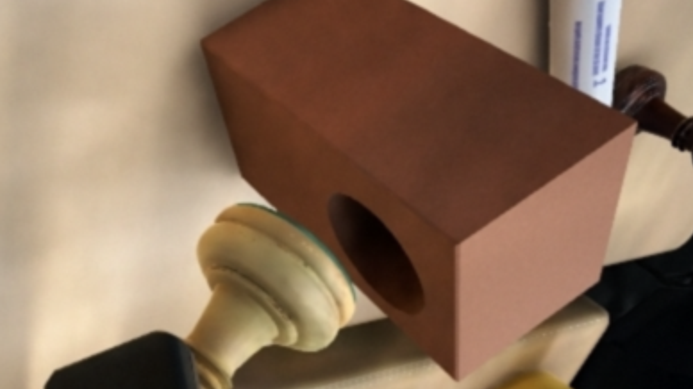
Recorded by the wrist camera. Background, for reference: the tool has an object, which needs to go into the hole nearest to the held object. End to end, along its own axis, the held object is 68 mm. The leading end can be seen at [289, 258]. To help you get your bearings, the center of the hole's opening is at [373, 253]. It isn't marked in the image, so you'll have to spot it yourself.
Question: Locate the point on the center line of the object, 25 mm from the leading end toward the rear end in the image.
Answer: [198, 365]
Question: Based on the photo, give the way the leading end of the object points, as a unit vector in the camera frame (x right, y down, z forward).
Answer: [0.64, -0.70, 0.31]
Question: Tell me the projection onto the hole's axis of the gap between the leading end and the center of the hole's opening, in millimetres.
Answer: 19.9 mm
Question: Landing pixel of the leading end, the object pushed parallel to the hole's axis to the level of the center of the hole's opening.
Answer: [379, 198]
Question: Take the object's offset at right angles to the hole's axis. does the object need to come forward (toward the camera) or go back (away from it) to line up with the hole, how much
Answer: back, 18.9 mm
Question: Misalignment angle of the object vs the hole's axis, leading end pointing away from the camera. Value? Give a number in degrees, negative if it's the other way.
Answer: +9
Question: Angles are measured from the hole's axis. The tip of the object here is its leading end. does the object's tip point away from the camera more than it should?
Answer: yes
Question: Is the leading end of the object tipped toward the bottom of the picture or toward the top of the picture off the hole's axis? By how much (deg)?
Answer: Up, 15 degrees
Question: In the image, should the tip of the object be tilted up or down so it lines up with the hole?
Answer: down
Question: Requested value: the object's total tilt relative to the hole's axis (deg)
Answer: 17 degrees
